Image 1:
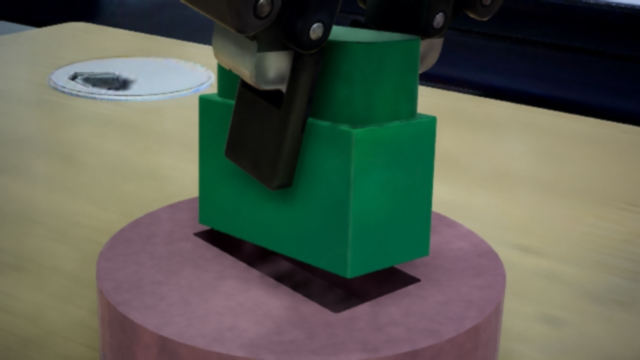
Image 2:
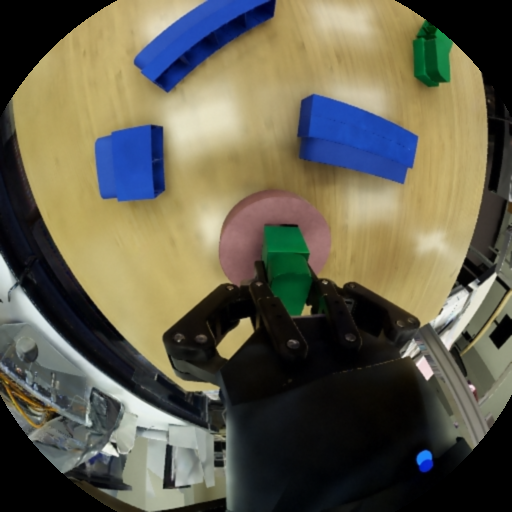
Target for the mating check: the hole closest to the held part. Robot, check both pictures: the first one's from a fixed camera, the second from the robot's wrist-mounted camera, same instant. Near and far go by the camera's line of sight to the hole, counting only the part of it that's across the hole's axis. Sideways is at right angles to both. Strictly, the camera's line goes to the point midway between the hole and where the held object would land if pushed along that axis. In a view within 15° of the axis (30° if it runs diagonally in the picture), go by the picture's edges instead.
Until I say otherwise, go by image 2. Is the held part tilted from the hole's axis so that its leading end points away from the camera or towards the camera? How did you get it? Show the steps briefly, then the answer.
Leading end at (278, 255)
50 mm back along its center line: (285, 295)
If it were straight, that would be at (291, 291)
The difference has a component of 2.3 px away from the camera
At about 0.92 px/mm, that's 2.3 / 0.92 = 2.5 mm
Its rear end leans asin(2.5 / 50) = 3° that way, so its leading end points towards the camera
Answer: Towards
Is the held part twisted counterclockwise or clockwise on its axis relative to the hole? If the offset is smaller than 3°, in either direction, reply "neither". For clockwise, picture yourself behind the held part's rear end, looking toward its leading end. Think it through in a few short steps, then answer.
Across its leading end, its midline runs from (261, 255) to (294, 255)
Matched to the hole, that would run from (261, 255) to (294, 256)
So it's rolled about 2° counterclockwise
Answer: neither
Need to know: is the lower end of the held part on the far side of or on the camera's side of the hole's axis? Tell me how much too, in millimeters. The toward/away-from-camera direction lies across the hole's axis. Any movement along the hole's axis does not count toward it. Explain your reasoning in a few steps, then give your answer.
Image 2: leading end at (278, 255), hole at (277, 254)
Image 1: leading end at (309, 238), hole at (302, 256)
Let g be the gap along the axis, d the offset away from image 2's camera, and s the offset to the right in image 2
s ≈ -0.1 mm
In image 2 it looks 1.7 mm out along the axis: 0.56 g + 0.83 d = 1.7
In image 1 it looks 5.0 mm out along the axis: 0.91 g + 0.17 d - 0.38 s = 5.0
Solving: g = 5.8 mm, d = -1.9 mm
Answer: 1.9 mm to the camera's side
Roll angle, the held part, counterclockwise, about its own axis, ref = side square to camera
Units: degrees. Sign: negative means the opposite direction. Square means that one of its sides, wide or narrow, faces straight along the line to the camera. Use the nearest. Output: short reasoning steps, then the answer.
Across its leading end, its midline runs from (261, 255) to (294, 255)
Square to the camera, that would run from (262, 258) to (294, 252)
So it's rolled about 15° clockwise
Answer: -15
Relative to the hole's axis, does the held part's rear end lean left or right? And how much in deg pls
6° left
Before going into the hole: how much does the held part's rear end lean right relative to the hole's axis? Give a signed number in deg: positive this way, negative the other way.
-6
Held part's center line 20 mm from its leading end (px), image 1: (311, 168)
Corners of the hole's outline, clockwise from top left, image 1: (191, 233), (275, 209), (422, 280), (336, 314)
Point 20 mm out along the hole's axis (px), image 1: (304, 190)
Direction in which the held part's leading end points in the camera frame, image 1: [-0.03, 0.97, 0.24]
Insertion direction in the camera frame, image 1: [-0.03, 0.94, 0.34]
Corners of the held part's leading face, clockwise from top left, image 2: (264, 225), (299, 227), (289, 279), (259, 279)
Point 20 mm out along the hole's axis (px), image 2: (282, 265)
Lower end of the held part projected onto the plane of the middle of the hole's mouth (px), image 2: (277, 252)
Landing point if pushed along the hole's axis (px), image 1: (308, 257)
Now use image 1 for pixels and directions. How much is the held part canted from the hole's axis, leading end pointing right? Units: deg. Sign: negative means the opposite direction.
0
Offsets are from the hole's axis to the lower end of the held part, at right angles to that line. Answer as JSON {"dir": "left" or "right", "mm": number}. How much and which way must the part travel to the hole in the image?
{"dir": "left", "mm": 1.8}
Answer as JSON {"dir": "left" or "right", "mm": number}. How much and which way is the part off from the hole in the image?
{"dir": "right", "mm": 1.8}
